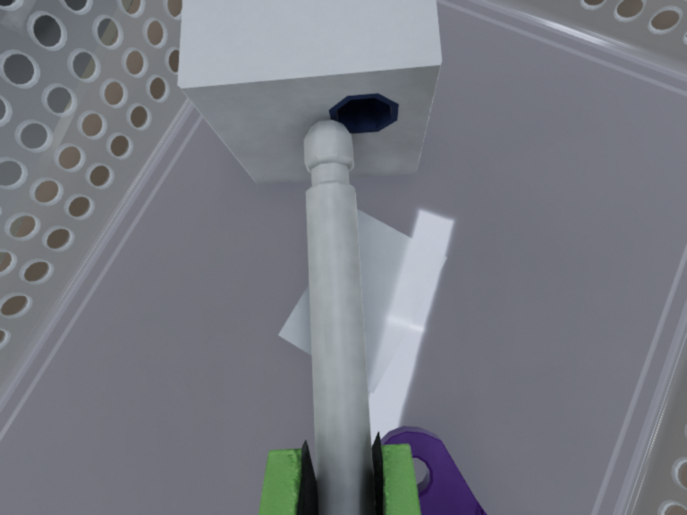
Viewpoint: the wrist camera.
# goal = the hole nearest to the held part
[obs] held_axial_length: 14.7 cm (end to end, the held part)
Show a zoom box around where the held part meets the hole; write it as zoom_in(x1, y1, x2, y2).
zoom_in(220, 50, 470, 300)
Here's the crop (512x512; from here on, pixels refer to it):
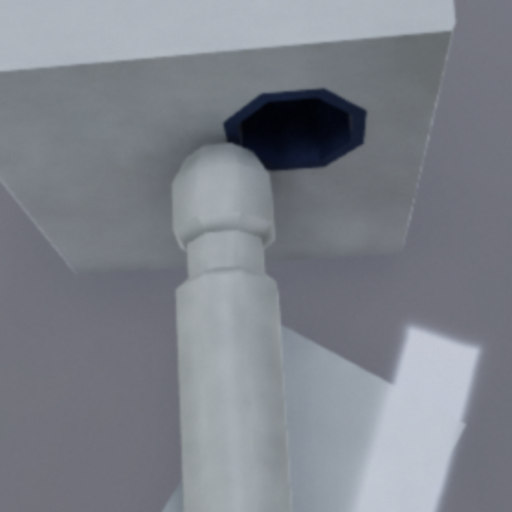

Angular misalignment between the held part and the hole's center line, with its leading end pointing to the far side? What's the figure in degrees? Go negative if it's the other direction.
-1

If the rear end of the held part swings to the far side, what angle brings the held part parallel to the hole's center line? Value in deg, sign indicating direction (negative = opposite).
-1

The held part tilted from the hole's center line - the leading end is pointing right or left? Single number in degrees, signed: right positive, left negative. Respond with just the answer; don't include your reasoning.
-1

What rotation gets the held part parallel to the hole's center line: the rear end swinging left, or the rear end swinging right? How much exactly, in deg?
left, 1 degree

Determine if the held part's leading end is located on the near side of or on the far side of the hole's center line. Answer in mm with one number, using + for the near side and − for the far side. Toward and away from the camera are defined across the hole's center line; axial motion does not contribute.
-2

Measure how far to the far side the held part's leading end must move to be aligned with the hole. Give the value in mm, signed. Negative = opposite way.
-2

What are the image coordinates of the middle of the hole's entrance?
(295, 133)

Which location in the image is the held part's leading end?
(221, 159)

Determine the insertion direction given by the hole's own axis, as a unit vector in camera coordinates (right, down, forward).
[-0.03, -0.98, 0.20]

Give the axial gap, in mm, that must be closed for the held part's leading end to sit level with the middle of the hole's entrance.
2 mm

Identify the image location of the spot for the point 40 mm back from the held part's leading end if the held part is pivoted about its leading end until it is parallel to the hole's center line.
(230, 474)
